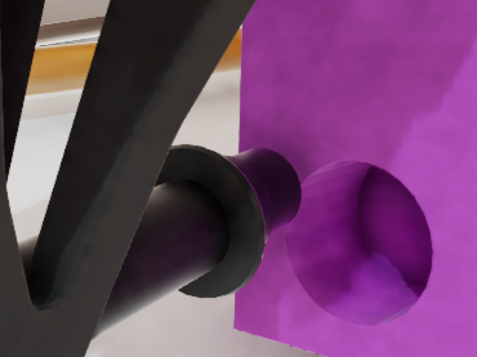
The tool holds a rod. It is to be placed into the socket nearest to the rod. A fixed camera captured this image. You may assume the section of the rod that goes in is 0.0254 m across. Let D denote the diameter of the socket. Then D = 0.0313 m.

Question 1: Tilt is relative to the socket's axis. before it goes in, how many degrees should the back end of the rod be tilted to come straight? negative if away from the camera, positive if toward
-3.4°
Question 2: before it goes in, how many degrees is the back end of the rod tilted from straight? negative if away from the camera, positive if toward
+3.4°
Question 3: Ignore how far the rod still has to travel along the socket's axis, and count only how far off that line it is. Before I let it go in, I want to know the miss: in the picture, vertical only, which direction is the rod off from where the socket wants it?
Up
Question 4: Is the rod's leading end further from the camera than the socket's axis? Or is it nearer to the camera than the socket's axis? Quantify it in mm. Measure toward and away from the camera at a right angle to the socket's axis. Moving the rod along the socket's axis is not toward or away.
Further, 6.4 mm
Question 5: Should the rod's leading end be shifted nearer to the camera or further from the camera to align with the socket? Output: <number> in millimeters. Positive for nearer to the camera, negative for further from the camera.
6.4
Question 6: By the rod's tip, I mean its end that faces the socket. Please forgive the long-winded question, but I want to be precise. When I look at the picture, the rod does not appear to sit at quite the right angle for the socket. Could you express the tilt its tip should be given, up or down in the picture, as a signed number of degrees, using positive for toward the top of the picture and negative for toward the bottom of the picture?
-6.0°
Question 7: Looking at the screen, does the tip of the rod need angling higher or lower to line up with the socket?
Lower
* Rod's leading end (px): (266, 188)
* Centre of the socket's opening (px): (355, 244)
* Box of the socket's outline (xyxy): [285, 160, 432, 325]
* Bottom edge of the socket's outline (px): (383, 324)
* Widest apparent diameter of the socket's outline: 168 px
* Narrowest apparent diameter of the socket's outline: 141 px
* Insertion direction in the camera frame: [0.56, -0.18, 0.81]
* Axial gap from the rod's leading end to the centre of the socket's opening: 11.6 mm
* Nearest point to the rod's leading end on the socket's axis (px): (322, 258)
